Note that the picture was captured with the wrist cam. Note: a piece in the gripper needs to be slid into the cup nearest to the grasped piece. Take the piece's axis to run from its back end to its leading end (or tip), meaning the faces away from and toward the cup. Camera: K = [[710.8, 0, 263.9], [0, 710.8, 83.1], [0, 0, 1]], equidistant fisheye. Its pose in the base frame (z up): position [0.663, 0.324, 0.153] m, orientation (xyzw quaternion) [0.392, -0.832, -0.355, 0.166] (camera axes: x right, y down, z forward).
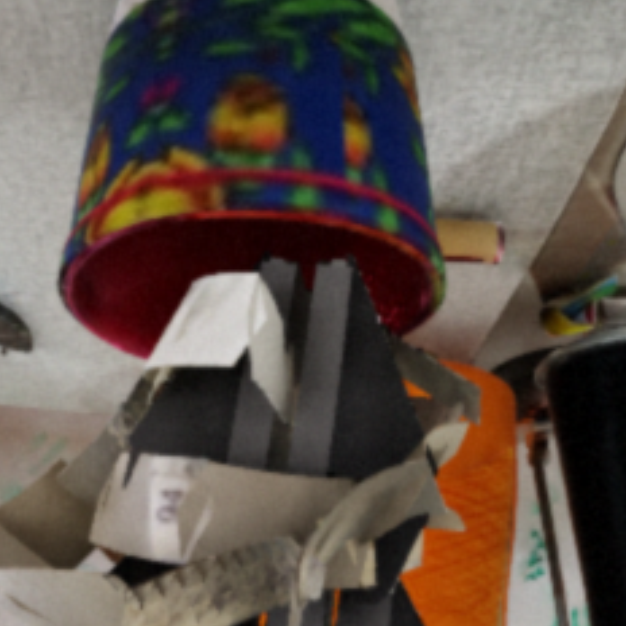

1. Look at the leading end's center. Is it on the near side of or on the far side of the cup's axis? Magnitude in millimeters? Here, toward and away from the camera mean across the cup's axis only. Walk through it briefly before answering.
Leading end at (293, 354), cup at (251, 308)
Gap along the axis ≈ 16.0 mm
Pushed straight in, it lands at (291, 278)
Its miss has a component of 29.7 px to the near side
Scale that way ≈ 2.21 px/mm
Offset = 29.7 / 2.21 = 13.4 mm
Answer: near side, 13.4 mm
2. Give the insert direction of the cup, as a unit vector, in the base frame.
[0.00, 0.00, -1.00]
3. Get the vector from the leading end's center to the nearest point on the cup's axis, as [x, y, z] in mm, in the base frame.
[-5.3, 14.8, 0.0]
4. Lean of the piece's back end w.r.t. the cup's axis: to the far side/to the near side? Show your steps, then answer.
If it were straight, the piece would be seen about 68° from end-on
It's seen about 73° from end-on
Its back end leans 73 - 68 = 5° to the far side, so its leading end points to the near side
Answer: far side
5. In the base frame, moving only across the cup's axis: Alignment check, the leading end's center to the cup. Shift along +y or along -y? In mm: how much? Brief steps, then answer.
Move right ≈ -8.1 mm, along [-0.63, -0.78, 0.00]
Move to the far side ≈ 13.4 mm, along [-0.78, 0.63, 0.00]
y: -8.1 × -0.78 + 13.4 × 0.63 = 14.8 mm
Answer: +y, 14.8 mm
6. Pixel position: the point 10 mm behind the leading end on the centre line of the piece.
(294, 406)
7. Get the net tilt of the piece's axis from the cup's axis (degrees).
5°
